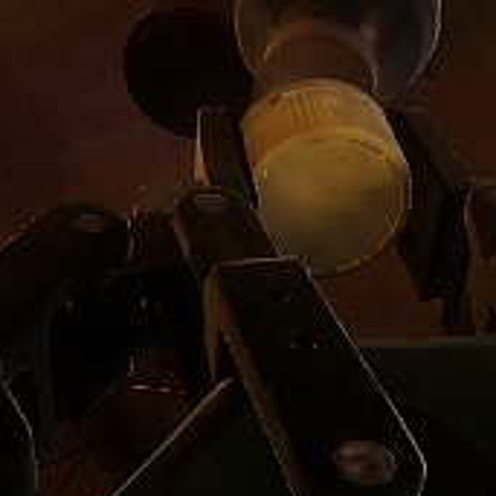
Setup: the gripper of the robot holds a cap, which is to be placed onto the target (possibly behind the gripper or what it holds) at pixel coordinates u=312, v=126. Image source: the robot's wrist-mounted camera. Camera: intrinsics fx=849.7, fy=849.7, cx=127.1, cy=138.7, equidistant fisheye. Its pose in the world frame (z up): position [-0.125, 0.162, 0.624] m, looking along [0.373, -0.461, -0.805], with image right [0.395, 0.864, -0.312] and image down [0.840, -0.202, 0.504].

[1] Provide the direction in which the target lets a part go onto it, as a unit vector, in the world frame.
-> [0.00, 0.00, -1.00]
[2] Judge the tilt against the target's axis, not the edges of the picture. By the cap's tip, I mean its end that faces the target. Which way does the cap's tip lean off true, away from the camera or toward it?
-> Away
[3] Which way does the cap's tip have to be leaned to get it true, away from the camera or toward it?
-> Toward
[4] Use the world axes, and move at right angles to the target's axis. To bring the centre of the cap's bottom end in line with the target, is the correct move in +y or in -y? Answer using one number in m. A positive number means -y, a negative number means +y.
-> -0.0004
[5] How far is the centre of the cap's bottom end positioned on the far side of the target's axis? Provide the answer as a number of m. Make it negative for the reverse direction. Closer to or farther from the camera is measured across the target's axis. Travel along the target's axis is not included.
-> +0.0033
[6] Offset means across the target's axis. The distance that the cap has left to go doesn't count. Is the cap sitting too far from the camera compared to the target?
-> Yes
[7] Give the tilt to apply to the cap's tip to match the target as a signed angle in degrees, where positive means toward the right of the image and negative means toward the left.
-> +15.1°
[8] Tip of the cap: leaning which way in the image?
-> Left
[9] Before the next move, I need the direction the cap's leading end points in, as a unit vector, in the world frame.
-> [-0.04, -0.28, -0.96]
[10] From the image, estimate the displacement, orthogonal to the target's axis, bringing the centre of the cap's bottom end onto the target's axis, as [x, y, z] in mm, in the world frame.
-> [-3.5, 0.4, 0.0]
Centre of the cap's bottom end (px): (311, 156)
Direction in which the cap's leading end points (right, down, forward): [0.04, -0.46, 0.89]
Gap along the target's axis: 0.0057 m
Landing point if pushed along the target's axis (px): (315, 141)
